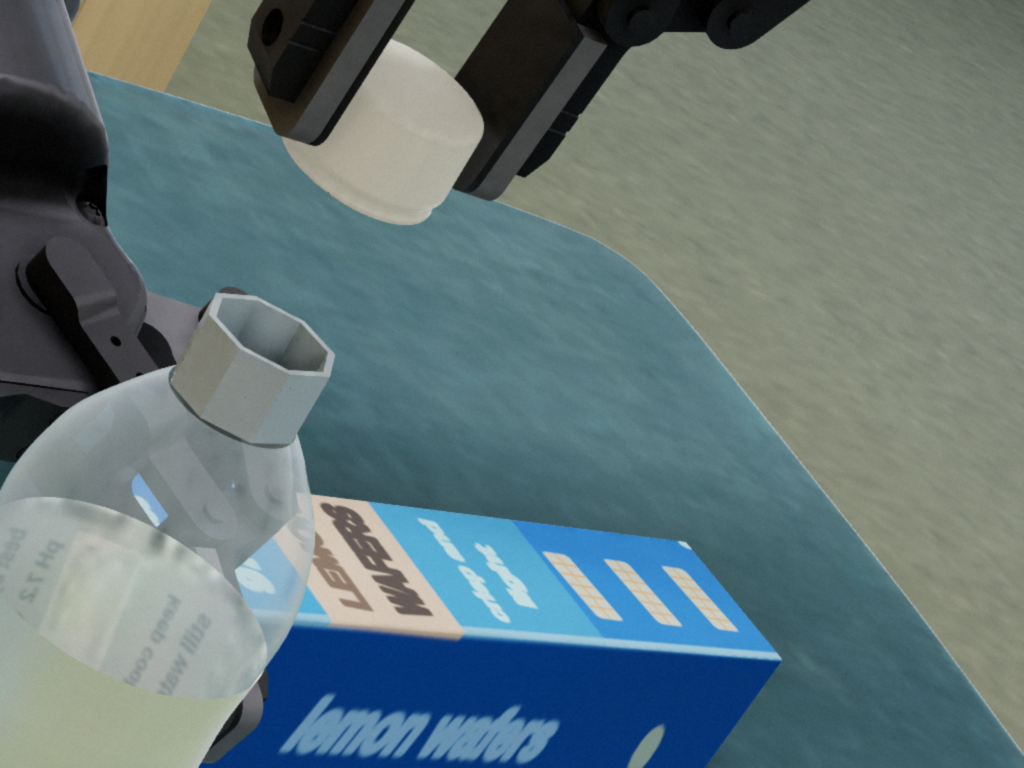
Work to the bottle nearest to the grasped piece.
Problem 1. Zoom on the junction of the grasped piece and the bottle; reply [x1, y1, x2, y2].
[70, 20, 510, 460]
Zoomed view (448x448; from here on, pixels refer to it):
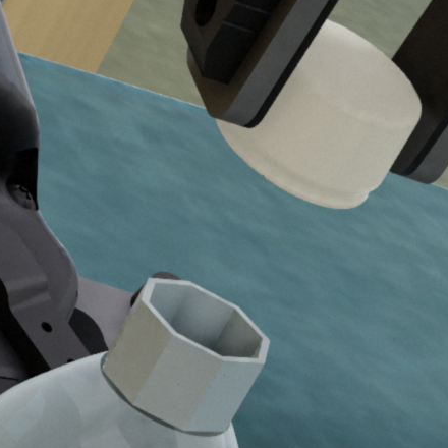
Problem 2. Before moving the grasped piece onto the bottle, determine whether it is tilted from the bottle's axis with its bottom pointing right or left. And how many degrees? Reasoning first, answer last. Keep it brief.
Bottom at [290, 151]
10 mm back along its center line: [320, 106]
If it were straight, that would be at [318, 102]
The difference has a component of 3.9 px right
At about 5.97 px/mm, that's 3.9 / 5.97 = 0.7 mm
Its tail end leans asin(0.7 / 10) = 4° that way, so its bottom points left
=> Left, 4°
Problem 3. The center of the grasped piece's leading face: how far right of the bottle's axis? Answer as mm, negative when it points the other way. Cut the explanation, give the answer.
-1.6
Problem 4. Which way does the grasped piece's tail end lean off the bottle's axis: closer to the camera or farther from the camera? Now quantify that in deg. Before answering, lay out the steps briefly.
Bottom at [290, 151]
10 mm back along its center line: [320, 106]
If it were straight, that would be at [318, 102]
The difference has a component of 1.5 px closer to the camera
At about 1.95 px/mm, that's 1.5 / 1.95 = 0.8 mm
Its tail end leans asin(0.8 / 10) = 5° that way, so its bottom points farther from the camera
=> Closer, 5°
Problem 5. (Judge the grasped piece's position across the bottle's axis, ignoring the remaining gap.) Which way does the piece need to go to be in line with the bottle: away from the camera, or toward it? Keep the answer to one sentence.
It needs to go toward the camera.
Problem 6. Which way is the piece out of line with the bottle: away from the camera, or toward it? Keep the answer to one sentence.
It is out of line away from the camera.
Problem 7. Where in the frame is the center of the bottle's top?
[206, 320]
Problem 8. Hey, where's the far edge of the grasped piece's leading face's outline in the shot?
[309, 120]
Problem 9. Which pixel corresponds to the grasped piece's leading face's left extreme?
[216, 103]
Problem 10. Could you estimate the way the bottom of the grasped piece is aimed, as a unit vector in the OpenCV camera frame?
[-0.52, 0.73, 0.44]
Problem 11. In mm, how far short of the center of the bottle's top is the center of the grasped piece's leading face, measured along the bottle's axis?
33.8 mm
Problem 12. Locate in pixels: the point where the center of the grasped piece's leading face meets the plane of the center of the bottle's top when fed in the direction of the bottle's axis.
[200, 311]
